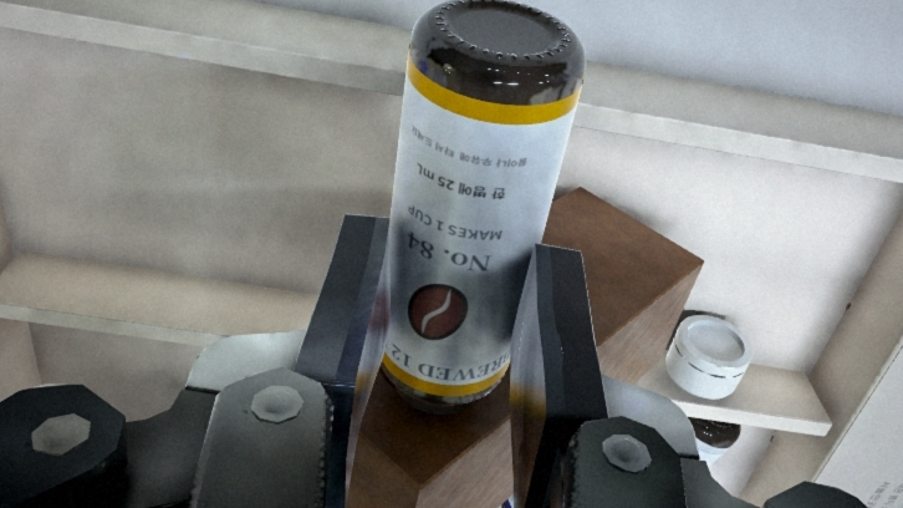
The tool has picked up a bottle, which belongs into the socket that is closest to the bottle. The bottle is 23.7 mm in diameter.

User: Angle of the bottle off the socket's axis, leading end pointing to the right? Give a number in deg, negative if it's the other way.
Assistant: 1

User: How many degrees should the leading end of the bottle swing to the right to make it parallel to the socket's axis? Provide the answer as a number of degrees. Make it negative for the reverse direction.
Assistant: -1

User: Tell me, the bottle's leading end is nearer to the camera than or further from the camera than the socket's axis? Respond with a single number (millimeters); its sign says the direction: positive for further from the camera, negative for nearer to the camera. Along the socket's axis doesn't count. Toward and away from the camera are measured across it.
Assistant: -7.9

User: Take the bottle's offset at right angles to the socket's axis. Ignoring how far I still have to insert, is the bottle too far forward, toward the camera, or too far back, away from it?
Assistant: It's too far forward.
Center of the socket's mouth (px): x=438, y=357
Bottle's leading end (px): x=437, y=379
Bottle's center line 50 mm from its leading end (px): x=480, y=149
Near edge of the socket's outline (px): x=428, y=404
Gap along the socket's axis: 2.4 mm
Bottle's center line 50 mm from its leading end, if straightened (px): x=491, y=144
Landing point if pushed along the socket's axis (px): x=435, y=388
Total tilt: 3°
